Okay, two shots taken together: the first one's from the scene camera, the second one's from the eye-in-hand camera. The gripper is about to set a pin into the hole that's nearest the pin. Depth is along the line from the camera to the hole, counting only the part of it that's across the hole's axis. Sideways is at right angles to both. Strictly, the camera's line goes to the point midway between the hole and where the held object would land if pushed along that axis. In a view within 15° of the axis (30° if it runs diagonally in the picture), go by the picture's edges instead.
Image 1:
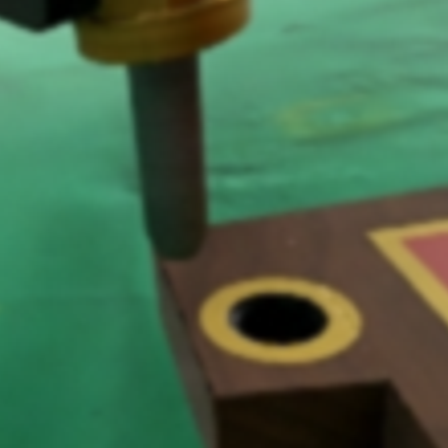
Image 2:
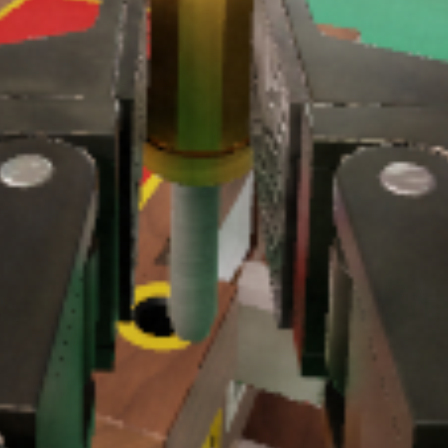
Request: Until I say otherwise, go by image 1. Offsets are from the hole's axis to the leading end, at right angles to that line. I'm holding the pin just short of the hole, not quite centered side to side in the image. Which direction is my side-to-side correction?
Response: Rightward.
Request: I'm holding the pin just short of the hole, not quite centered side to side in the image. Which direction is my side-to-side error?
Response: Leftward.
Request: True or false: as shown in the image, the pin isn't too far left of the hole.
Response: False
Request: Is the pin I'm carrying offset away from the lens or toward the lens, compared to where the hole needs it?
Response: It's offset away from the lens.
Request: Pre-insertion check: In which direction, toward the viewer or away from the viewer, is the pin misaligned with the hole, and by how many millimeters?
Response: Away from the viewer, 6 mm
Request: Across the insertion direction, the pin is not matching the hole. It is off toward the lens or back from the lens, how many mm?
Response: Back from the lens, 6 mm.
